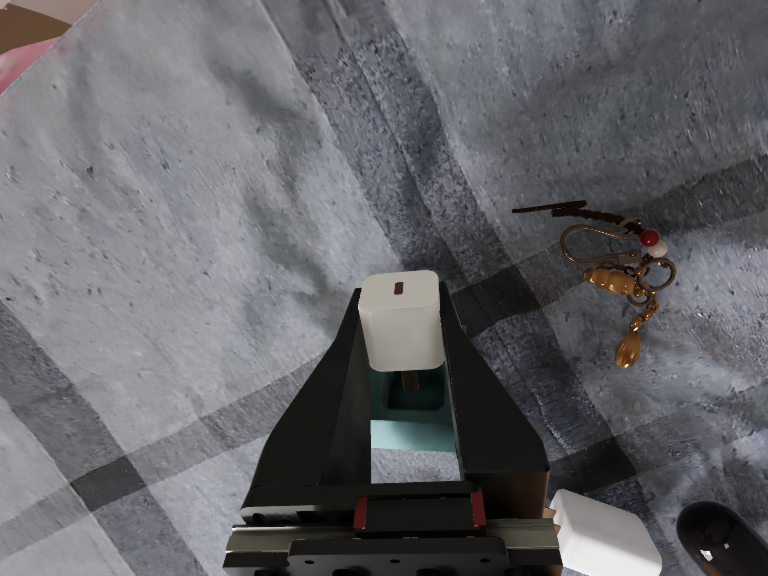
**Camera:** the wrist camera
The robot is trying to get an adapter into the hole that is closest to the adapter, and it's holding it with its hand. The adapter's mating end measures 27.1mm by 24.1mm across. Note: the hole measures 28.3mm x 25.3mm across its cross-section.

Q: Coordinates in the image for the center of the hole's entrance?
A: [413, 384]
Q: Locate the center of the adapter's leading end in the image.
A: [411, 378]
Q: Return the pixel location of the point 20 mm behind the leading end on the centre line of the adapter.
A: [406, 341]
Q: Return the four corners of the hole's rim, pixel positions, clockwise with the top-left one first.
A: [386, 361], [445, 362], [443, 411], [379, 408]
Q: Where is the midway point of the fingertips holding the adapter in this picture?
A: [404, 309]
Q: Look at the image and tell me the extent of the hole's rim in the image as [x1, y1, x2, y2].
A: [379, 361, 445, 411]
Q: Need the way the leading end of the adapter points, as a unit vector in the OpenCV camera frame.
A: [0.14, 0.85, 0.51]
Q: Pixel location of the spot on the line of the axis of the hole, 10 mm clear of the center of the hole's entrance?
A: [411, 372]
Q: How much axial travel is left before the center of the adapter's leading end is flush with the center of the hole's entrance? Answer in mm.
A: 17 mm
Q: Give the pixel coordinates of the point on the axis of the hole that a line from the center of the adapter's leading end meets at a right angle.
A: [409, 363]
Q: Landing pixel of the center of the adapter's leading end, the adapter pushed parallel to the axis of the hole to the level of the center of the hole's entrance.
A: [415, 400]
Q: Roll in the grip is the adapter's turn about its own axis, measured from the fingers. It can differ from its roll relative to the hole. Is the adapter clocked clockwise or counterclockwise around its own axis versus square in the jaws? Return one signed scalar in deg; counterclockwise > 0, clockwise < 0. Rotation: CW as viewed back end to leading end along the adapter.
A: -1
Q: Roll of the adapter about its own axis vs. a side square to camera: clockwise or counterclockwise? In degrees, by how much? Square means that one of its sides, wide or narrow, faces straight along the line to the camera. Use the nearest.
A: 7 degrees clockwise
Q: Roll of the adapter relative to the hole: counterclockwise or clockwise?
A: counterclockwise
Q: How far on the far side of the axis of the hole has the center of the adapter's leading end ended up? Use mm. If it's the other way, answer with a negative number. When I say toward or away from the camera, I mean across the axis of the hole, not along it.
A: -8
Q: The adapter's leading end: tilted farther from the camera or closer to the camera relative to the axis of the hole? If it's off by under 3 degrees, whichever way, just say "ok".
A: closer
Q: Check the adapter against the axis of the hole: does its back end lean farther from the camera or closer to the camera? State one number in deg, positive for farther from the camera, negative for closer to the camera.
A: 14
